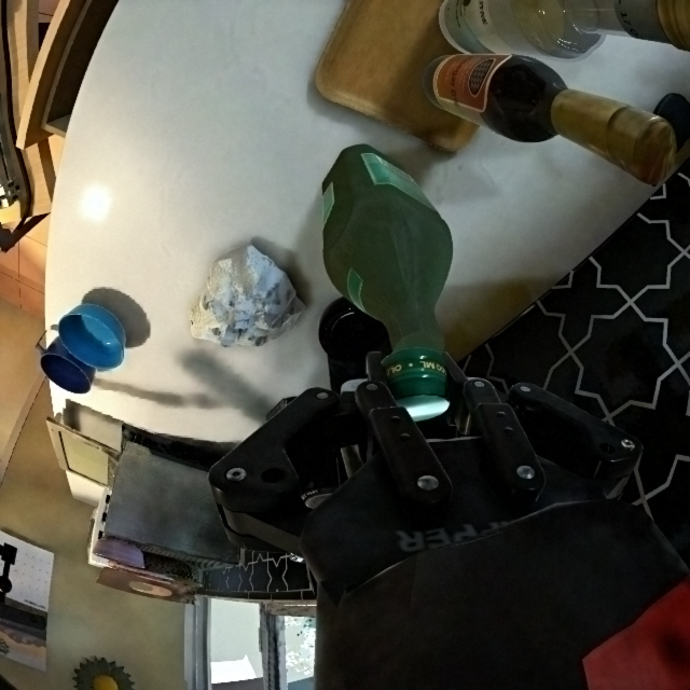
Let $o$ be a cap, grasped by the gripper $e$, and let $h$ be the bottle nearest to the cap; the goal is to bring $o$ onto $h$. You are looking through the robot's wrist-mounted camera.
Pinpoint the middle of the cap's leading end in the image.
(411, 364)

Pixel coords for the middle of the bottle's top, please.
(419, 349)

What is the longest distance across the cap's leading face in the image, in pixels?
65 px

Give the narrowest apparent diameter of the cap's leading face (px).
33 px

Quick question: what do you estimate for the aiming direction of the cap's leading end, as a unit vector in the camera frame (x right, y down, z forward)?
[0.00, -0.82, 0.57]

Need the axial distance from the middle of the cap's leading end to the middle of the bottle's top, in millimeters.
4.5 mm

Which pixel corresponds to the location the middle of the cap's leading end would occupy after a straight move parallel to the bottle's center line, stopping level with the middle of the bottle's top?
(409, 357)

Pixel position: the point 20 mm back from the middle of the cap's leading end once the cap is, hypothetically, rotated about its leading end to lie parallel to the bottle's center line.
(420, 399)

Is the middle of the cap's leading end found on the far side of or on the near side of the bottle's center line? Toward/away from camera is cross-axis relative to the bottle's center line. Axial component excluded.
far side

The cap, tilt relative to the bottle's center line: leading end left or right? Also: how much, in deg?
right, 6°

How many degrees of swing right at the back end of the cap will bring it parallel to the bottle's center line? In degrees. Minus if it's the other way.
+6

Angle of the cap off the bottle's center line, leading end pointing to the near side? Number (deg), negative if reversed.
+8
